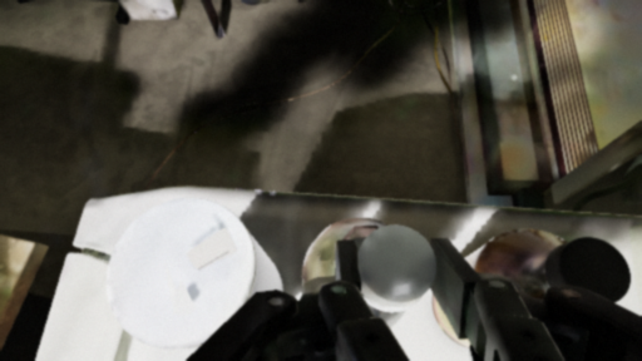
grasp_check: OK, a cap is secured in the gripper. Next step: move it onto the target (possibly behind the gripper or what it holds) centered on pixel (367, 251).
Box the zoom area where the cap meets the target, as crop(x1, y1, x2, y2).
crop(320, 171, 510, 361)
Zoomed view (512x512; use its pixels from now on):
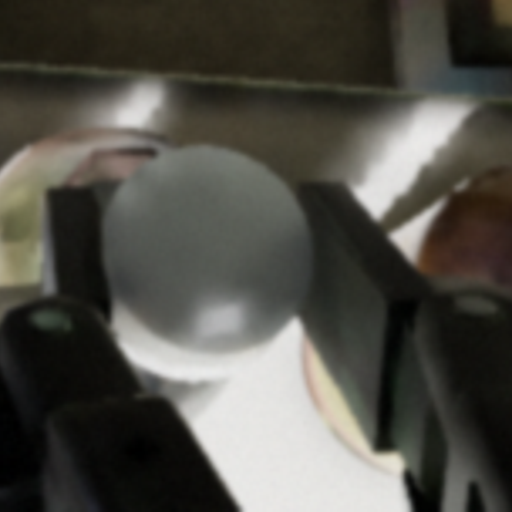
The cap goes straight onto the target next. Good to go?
Not yet. Swing the cap's upper end 3° to the left and 4° toward the bottom of the picture, pivoting on its leading end. Move the cap 8.3 mm to the left and 10.9 mm toward the top of the picture. Then push it straight on.
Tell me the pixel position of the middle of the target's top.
(127,218)
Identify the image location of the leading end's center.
(187,278)
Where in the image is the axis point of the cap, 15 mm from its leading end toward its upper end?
(205,254)
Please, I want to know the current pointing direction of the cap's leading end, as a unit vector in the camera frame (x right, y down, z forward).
[-0.02, 0.43, 0.90]
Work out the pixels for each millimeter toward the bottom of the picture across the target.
6.0
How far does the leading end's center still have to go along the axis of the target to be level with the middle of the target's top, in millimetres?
Hard to tell when looking along the axis: about 0 to 12 mm. A side view would settle it.
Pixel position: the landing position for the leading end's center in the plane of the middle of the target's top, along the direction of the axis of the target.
(182,285)
